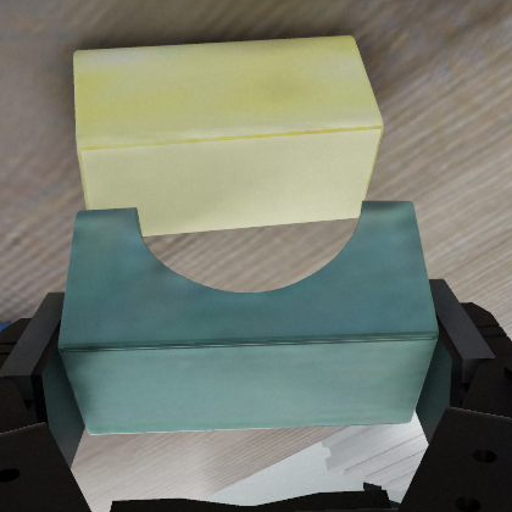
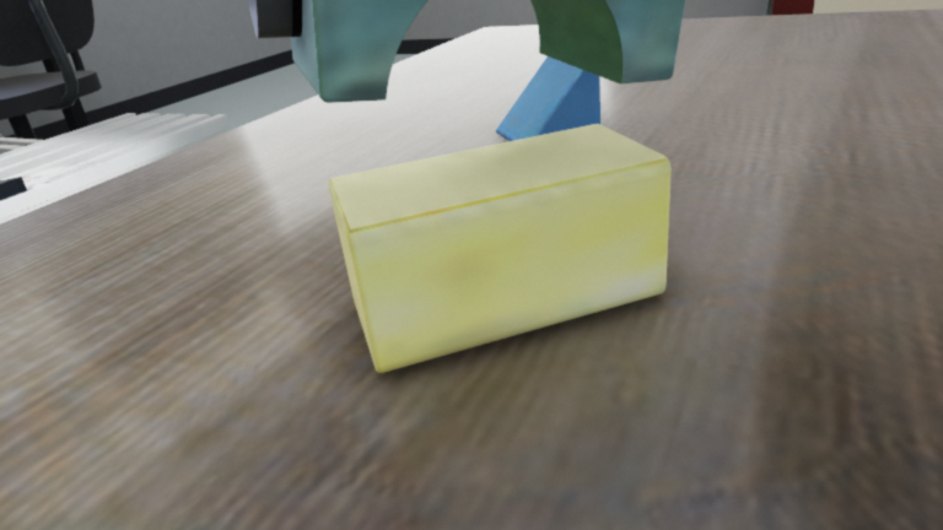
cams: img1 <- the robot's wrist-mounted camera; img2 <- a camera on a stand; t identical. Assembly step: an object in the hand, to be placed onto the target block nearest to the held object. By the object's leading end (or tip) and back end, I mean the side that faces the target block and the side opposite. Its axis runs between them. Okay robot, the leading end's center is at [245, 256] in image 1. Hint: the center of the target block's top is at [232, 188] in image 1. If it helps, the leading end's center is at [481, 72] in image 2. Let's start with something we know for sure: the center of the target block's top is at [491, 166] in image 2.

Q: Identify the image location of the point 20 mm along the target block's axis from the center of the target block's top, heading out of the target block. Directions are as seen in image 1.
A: [246, 266]
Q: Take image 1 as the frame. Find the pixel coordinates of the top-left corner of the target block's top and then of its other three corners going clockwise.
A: [71, 149], [386, 126], [364, 220], [91, 245]
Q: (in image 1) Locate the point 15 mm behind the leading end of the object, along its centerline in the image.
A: [247, 320]
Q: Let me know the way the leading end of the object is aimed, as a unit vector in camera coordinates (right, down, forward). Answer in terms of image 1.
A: [-0.04, -0.79, 0.61]
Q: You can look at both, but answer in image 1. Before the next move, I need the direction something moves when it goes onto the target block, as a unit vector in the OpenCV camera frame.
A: [-0.16, -0.81, 0.56]
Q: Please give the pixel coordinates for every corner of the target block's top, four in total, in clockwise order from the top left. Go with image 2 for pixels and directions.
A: [322, 176], [597, 120], [676, 155], [345, 231]
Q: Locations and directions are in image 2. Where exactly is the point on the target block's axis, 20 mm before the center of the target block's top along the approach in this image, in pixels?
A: [481, 57]
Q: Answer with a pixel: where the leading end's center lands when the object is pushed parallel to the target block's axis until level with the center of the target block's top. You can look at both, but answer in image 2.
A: [490, 167]
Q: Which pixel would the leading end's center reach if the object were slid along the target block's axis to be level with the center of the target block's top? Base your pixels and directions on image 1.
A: [233, 188]
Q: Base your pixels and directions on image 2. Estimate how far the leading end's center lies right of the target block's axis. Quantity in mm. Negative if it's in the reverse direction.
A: -0.3
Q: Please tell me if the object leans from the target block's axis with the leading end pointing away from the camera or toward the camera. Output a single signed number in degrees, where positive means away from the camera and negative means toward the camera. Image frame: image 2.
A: 0
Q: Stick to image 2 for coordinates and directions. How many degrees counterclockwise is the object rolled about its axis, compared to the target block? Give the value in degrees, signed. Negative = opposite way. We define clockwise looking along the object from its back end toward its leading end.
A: 3
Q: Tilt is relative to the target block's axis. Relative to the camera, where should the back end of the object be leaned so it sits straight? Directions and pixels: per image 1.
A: Away from the camera
